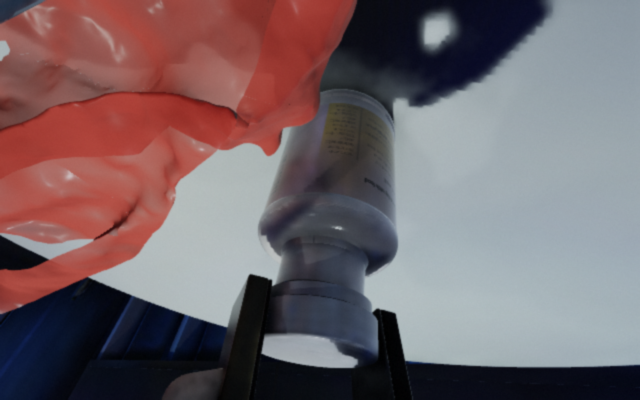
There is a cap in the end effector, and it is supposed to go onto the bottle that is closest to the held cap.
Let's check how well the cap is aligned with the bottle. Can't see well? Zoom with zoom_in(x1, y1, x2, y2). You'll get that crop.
zoom_in(260, 220, 440, 400)
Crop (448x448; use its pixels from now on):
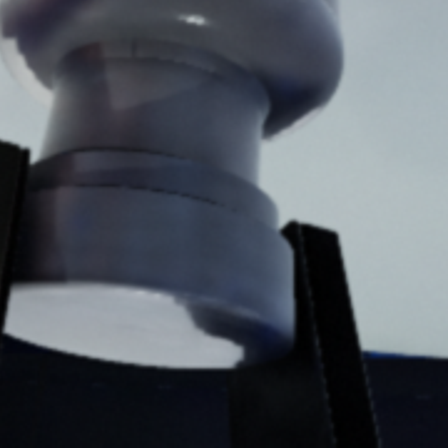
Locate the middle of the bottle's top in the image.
(144, 195)
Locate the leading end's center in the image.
(144, 207)
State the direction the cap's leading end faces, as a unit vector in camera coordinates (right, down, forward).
[0.11, -0.77, 0.63]
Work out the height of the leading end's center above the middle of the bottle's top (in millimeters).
3 mm
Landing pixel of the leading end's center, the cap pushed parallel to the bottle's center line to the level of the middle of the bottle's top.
(147, 189)
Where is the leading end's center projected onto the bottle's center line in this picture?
(142, 213)
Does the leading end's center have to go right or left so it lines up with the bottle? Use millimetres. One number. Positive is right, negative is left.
0
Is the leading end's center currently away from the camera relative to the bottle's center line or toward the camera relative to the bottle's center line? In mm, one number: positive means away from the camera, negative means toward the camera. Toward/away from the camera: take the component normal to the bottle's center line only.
-3
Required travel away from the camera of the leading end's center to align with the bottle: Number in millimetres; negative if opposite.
+3
